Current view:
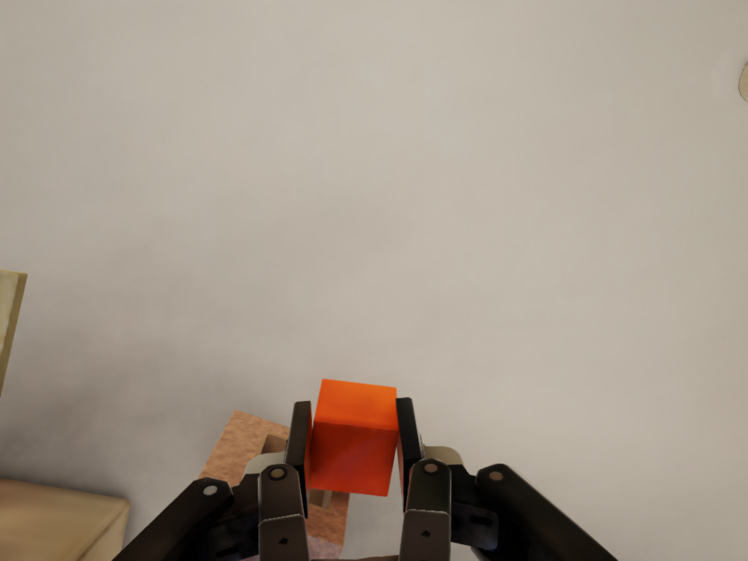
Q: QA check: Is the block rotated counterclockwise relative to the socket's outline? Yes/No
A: Yes
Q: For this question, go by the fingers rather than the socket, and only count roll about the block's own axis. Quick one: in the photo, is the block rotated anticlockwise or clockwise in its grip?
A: It's rotated clockwise in its grip.
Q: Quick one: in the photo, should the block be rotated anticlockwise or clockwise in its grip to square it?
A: It should be rotated anticlockwise in its grip.
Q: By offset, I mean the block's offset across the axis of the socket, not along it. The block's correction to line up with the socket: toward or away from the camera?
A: Away
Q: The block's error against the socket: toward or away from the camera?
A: Toward
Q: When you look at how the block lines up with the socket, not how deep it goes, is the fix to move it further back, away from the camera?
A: Yes
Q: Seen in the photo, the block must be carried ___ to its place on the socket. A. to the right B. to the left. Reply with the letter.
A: B
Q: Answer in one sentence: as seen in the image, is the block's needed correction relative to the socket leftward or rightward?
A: Its needed correction is leftward.
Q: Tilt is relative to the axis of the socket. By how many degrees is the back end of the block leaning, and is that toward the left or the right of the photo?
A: 12°, toward the left.
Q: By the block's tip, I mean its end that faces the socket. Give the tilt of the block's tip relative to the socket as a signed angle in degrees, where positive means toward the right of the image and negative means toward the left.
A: +12°
